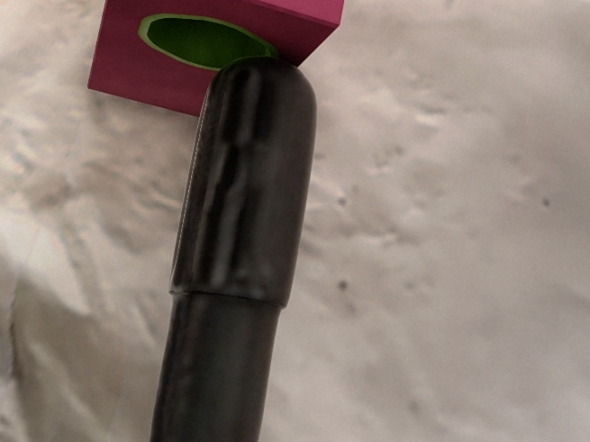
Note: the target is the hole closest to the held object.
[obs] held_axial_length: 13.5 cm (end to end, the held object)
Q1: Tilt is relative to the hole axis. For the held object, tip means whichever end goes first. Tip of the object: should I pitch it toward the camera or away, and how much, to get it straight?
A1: Toward, 2°

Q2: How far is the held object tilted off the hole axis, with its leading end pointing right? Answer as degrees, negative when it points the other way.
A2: -2

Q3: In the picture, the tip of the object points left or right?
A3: left
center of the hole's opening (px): (208, 45)
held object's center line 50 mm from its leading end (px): (222, 352)
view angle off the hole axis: 69°
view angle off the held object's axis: 68°
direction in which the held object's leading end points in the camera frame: [0.12, -0.94, 0.33]
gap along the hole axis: 0.14 cm
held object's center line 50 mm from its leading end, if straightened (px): (208, 350)
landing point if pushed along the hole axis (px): (269, 57)
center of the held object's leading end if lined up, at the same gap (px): (207, 52)
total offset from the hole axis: 1.10 cm
